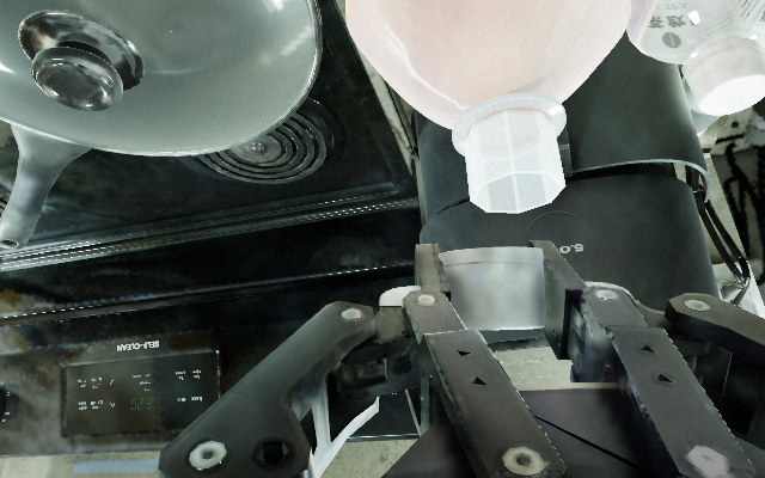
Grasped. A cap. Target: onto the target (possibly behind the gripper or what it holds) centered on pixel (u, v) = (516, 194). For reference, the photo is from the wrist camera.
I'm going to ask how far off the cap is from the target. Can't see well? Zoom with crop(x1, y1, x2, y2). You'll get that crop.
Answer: crop(370, 150, 600, 380)
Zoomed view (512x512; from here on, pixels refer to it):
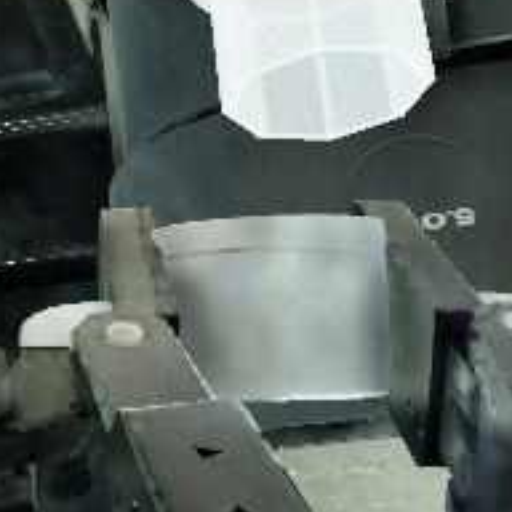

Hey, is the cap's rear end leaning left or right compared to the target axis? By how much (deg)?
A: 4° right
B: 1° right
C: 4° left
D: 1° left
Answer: C

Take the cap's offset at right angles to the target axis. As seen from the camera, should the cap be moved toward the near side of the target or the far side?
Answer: near

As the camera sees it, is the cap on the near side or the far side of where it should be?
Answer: the far side

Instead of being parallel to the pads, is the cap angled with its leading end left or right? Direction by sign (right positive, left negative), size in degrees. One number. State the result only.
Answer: 0

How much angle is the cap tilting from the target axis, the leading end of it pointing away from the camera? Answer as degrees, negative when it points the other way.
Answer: -14

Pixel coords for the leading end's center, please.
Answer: (263, 227)

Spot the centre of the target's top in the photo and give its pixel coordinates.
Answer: (325, 97)

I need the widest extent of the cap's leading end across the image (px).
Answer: 235 px

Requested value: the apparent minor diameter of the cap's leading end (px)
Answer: 29 px

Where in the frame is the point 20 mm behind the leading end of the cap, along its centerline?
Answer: (273, 373)

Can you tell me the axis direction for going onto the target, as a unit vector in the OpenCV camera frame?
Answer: [-0.03, -0.91, 0.41]

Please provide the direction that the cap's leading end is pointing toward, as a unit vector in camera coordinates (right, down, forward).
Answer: [-0.03, -0.99, 0.16]

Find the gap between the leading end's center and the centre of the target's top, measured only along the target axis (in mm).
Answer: 11 mm

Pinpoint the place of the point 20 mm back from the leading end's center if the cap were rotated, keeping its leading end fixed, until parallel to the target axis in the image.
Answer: (281, 368)

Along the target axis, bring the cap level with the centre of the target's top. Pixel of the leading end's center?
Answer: (254, 156)
